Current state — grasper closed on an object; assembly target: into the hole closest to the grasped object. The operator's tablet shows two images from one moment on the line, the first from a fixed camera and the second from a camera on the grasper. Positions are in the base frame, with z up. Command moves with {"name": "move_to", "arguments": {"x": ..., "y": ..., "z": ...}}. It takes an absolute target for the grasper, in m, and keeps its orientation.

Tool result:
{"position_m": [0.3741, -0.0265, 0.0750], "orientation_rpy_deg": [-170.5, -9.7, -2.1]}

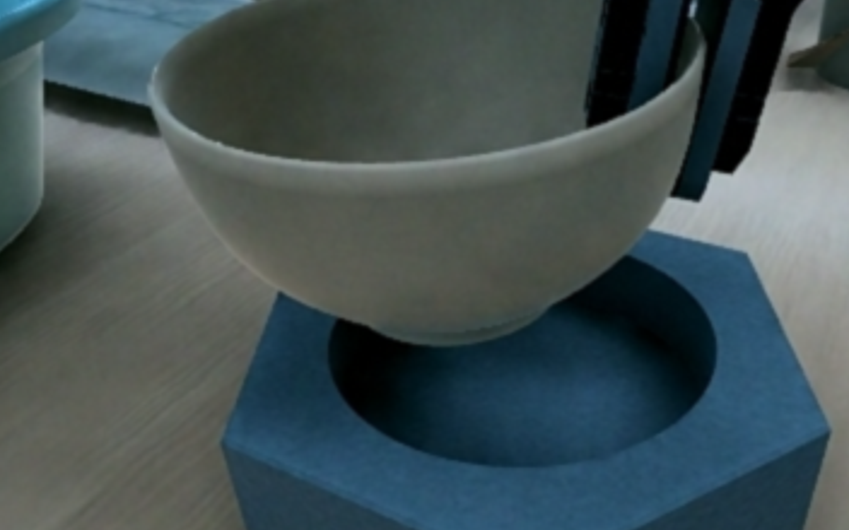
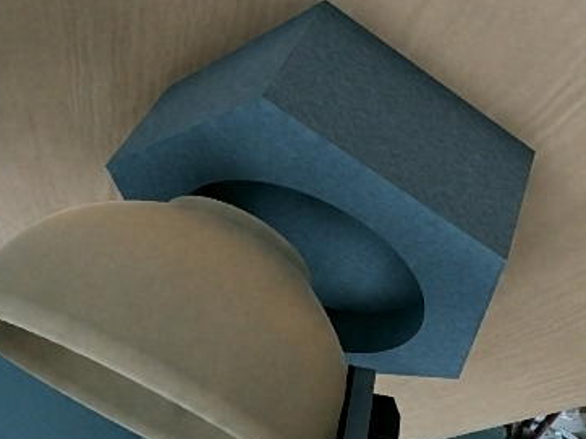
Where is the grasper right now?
[0.3741, -0.0265, 0.0750]
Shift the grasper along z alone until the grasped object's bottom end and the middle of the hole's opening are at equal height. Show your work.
Now at [0.3741, -0.0265, 0.0750]
Move by [0.0000, 0.0000, -0.0052]
x: 0.3741 + 0.0000 = 0.3741
y: -0.0265 + 0.0000 = -0.0265
z: 0.0750 - 0.0052 = 0.0698
Final answer: {"name": "move_to", "arguments": {"x": 0.3741, "y": -0.0265, "z": 0.0698}}
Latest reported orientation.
[-170.5, -9.7, -2.1]
